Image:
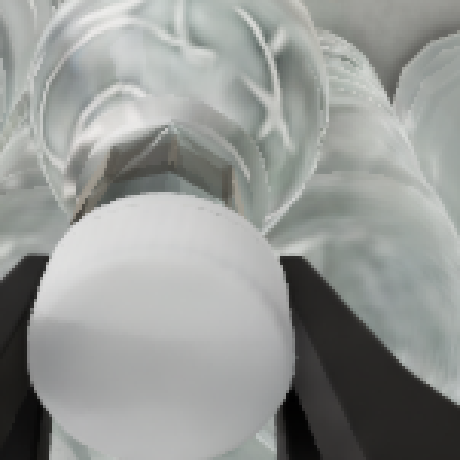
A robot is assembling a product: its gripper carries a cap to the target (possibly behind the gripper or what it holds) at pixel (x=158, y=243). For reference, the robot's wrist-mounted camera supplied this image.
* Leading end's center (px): (165, 300)
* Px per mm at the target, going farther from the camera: 6.8
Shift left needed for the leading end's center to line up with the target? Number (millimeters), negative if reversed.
1.8
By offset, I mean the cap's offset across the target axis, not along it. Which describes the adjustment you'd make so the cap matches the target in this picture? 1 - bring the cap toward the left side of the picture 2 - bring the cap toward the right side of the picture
1
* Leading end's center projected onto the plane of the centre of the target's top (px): (171, 246)
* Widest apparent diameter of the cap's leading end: 243 px
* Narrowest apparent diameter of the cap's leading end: 205 px
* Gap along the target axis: 13.9 mm
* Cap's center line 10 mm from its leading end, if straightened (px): (159, 347)
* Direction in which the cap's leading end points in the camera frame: [0.05, -0.23, 0.97]
